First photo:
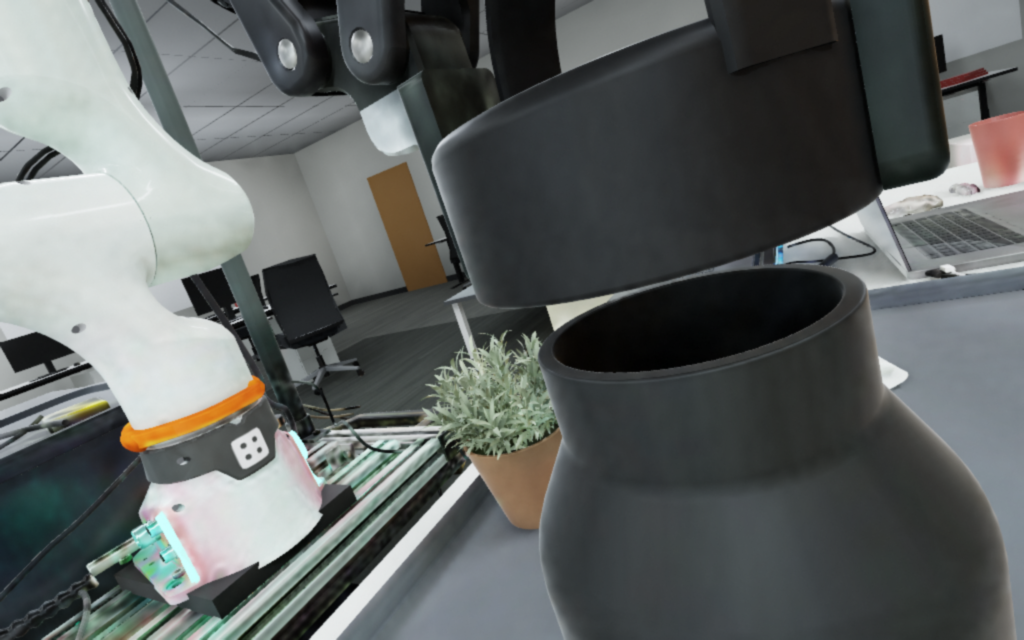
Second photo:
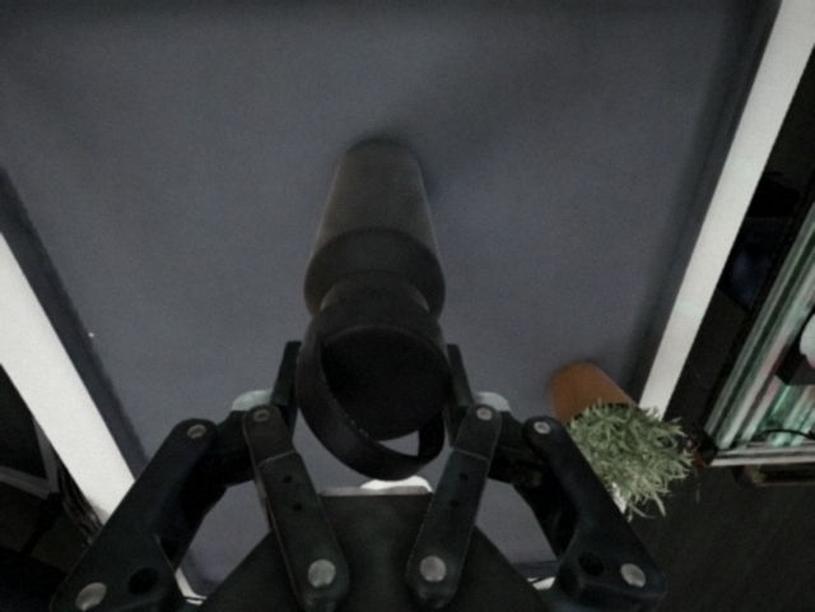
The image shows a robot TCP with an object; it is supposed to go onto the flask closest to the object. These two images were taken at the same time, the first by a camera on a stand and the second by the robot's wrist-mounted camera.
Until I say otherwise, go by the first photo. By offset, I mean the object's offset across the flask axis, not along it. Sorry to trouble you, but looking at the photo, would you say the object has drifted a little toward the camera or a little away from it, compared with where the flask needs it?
toward
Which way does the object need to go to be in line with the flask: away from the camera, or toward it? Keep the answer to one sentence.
It needs to go away from the camera.
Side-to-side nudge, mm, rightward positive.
1.4 mm
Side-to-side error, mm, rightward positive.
-1.4 mm
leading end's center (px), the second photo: [374, 351]
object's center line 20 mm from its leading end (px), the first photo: [623, 115]
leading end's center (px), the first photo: [657, 242]
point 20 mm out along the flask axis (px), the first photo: [655, 197]
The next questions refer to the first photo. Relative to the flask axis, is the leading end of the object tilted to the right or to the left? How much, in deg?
0.6 degrees right
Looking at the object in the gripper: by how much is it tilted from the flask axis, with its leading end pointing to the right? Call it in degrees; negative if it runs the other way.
0.6
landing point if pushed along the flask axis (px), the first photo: [676, 320]
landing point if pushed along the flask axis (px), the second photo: [374, 333]
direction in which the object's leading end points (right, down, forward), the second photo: [-0.06, -0.54, 0.84]
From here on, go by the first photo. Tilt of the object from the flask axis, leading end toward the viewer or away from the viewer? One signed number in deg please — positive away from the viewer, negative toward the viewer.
-0.4
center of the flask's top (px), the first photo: [683, 312]
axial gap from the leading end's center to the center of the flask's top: 13.3 mm
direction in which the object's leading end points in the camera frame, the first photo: [0.31, 0.93, 0.21]
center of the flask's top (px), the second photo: [374, 339]
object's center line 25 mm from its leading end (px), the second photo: [374, 393]
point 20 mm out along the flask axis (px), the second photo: [373, 368]
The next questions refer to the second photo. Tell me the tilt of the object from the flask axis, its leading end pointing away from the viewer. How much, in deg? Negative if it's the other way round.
-0.2
